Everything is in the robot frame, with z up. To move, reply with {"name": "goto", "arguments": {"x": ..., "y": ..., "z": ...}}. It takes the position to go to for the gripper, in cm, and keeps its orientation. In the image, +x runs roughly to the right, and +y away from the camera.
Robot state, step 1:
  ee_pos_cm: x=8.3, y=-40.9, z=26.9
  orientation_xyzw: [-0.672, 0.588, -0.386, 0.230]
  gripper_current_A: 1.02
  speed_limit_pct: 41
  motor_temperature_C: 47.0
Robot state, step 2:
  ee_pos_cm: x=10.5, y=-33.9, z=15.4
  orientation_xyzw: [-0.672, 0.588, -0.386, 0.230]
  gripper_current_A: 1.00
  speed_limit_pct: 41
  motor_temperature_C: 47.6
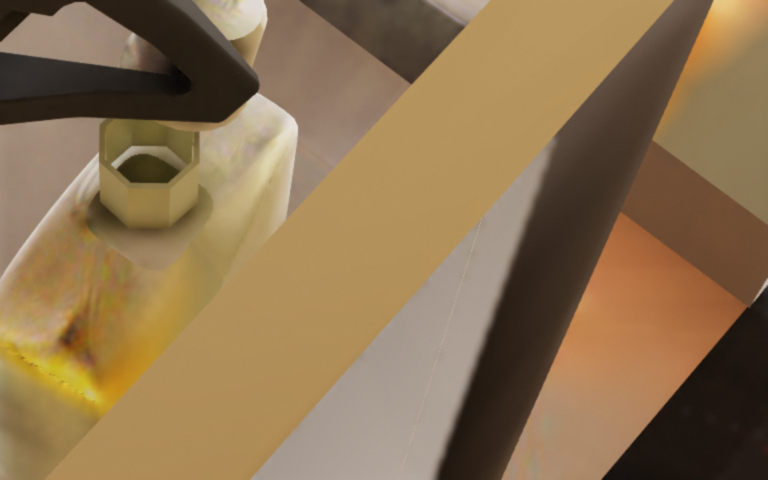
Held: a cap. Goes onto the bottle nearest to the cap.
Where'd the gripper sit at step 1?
x=8.3, y=-40.9, z=26.9
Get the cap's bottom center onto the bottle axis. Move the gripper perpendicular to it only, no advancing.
{"name": "goto", "arguments": {"x": 9.7, "y": -34.7, "z": 15.4}}
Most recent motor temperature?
47.6 C
